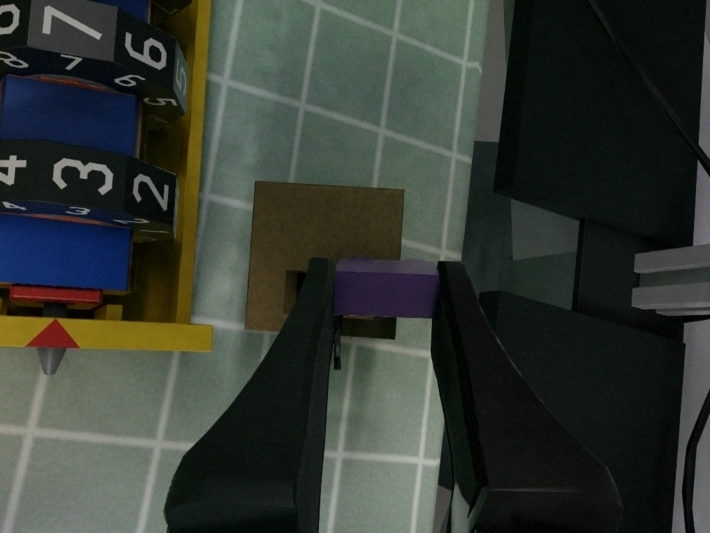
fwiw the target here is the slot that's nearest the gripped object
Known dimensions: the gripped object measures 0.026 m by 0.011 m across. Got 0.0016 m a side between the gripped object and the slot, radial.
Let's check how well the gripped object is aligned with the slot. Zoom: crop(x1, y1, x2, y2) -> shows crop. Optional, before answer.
crop(180, 40, 520, 380)
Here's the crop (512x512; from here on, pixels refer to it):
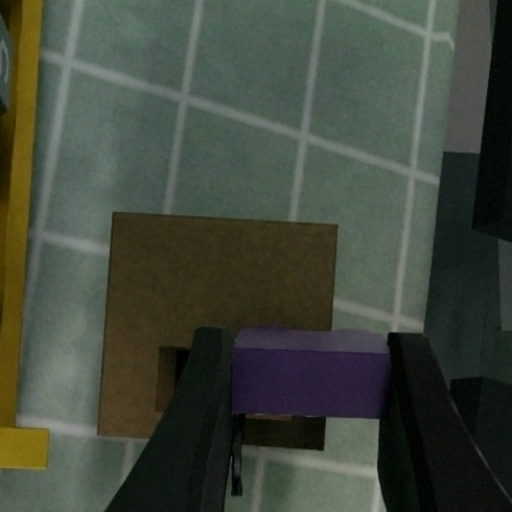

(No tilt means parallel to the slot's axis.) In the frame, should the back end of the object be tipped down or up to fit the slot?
up

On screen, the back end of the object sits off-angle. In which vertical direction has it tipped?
Down

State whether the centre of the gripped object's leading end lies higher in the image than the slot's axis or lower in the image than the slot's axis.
Higher

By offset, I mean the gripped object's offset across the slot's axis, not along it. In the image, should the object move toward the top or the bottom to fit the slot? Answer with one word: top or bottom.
bottom

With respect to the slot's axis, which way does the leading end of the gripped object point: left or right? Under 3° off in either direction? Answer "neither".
neither

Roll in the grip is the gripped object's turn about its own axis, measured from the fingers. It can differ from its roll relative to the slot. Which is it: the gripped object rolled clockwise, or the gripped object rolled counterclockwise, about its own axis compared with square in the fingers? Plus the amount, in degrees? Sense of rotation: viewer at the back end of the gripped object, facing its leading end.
Clockwise, 1°
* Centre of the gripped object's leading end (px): (311, 336)
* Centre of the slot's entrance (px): (225, 383)
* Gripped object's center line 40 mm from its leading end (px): (310, 375)
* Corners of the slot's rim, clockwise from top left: (159, 345), (295, 354), (291, 420), (154, 411)
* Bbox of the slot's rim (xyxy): [154, 345, 295, 420]
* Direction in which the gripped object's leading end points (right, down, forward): [0.05, -0.17, 0.98]
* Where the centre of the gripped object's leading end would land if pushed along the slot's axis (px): (311, 336)
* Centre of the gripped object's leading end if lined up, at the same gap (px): (223, 383)
